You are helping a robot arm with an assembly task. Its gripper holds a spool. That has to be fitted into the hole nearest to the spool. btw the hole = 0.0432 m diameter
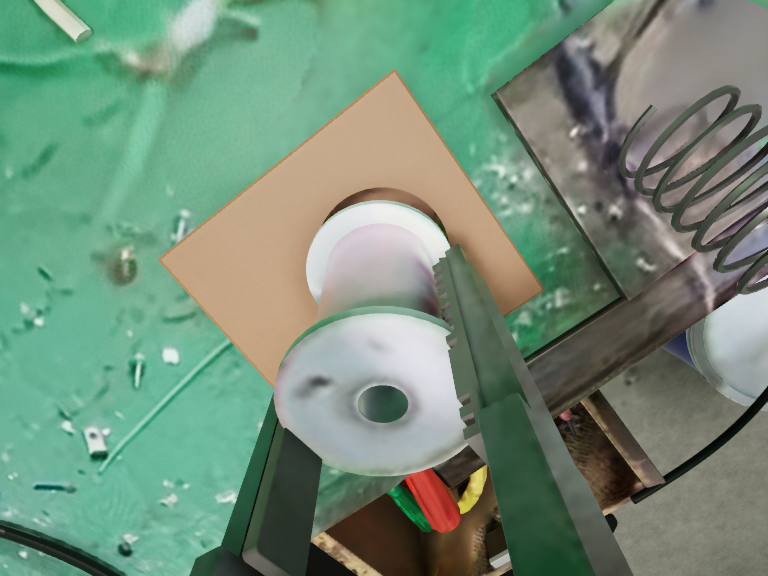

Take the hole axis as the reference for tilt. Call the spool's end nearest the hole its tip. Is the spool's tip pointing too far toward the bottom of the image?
No
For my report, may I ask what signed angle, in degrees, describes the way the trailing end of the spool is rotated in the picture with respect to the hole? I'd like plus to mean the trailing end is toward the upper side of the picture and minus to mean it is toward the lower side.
-13°
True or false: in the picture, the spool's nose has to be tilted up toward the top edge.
False
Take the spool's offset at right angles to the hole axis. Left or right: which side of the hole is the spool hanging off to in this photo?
left
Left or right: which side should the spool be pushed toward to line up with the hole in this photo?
right
